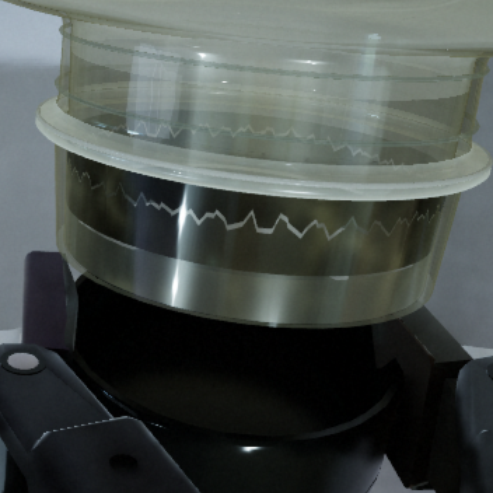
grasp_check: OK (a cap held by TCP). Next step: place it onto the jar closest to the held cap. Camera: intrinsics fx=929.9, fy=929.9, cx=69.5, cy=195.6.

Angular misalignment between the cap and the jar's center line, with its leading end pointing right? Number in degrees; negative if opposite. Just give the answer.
1.7

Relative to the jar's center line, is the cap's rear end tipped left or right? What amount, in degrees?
Left, 1.7°

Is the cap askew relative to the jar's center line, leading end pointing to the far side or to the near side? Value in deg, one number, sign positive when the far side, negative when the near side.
-10.4

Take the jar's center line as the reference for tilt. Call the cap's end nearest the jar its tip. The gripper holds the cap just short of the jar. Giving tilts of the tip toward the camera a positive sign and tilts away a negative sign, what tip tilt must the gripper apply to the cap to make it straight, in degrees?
-10.4°

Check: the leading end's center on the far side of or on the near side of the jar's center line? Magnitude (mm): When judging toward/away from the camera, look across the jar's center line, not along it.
Far side, 21.4 mm

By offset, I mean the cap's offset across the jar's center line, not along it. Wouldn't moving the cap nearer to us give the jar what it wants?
Yes
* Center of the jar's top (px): [238, 252]
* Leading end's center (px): [228, 326]
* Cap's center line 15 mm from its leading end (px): [215, 400]
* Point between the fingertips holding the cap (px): [202, 305]
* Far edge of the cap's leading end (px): [239, 245]
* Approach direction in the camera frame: [0.07, -0.96, -0.27]
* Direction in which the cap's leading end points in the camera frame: [0.06, -0.89, -0.45]
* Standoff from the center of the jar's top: 19.6 mm
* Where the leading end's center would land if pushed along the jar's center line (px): [243, 208]
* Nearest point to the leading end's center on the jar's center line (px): [221, 386]
